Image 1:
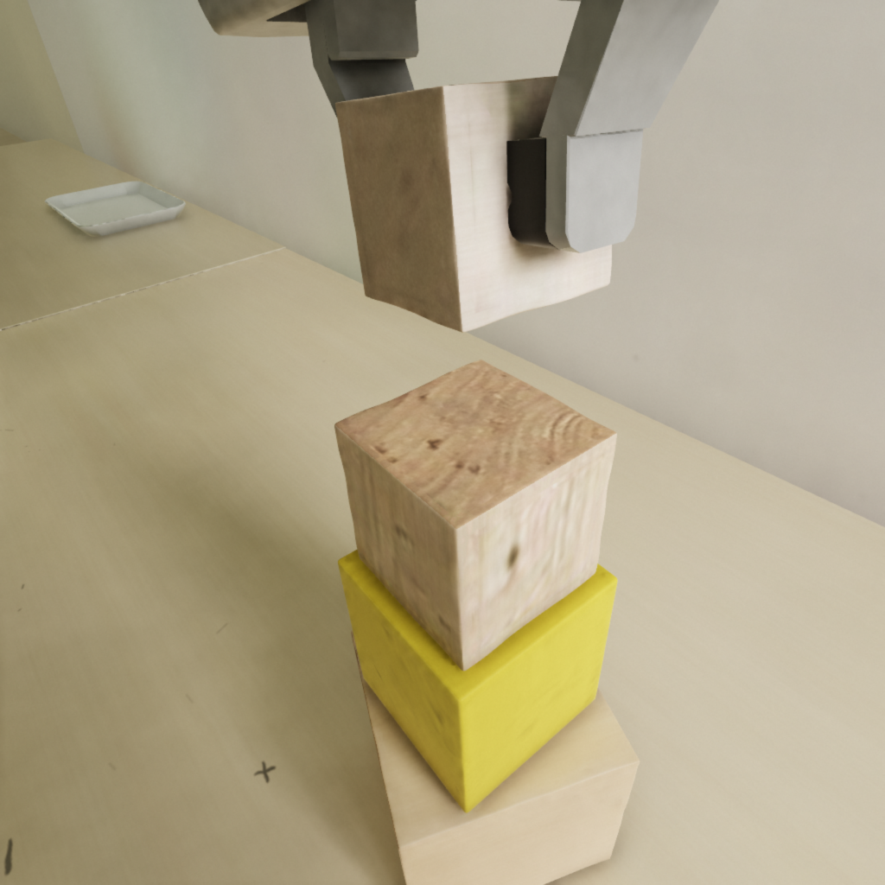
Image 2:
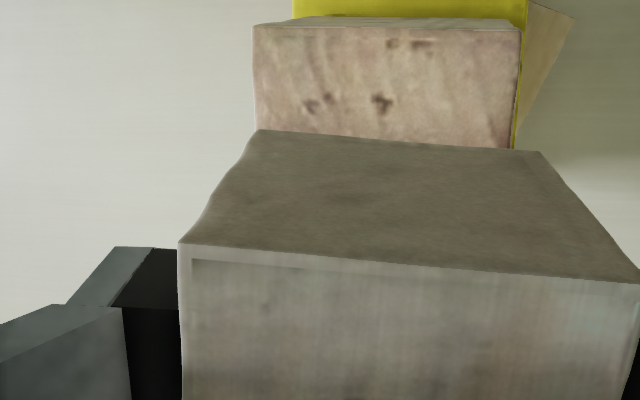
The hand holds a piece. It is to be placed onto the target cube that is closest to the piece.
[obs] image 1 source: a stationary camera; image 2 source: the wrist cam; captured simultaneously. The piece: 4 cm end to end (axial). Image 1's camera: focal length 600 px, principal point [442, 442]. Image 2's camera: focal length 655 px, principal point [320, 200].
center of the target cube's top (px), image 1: [471, 427]
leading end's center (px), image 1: [483, 291]
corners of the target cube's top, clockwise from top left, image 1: [331, 422], [481, 356], [620, 431], [456, 530]
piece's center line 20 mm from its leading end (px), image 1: [477, 197]
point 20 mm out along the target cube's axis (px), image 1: [469, 354]
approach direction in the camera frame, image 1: [0.05, 0.80, 0.60]
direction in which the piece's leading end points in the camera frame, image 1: [0.09, 0.87, 0.48]
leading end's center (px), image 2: [383, 266]
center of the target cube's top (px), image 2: [376, 160]
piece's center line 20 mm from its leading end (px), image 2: [384, 338]
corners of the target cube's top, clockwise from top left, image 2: [249, 23], [524, 28], [499, 291], [255, 269]
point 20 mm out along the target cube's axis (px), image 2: [361, 189]
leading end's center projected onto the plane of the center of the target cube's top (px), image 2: [402, 205]
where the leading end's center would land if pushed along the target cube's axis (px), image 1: [484, 405]
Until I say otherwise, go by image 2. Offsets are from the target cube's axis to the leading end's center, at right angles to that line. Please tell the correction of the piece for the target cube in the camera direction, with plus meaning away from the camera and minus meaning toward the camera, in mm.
-6.5 mm
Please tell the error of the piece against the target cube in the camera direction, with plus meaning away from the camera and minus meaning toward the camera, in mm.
+6.5 mm
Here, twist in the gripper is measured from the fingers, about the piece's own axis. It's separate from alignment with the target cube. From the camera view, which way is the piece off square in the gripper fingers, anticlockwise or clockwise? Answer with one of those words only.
clockwise
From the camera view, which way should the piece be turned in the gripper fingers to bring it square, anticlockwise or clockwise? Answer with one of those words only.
anticlockwise
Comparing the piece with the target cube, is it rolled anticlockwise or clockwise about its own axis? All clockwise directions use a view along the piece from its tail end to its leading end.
clockwise
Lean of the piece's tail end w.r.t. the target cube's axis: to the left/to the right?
right
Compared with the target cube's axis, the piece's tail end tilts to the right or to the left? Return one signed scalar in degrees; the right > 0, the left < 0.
8
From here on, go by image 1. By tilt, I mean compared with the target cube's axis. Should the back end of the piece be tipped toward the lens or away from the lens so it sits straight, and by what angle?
Toward the lens, 7°
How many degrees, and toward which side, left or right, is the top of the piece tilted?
3 degrees, left
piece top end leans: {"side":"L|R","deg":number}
{"side":"L","deg":3}
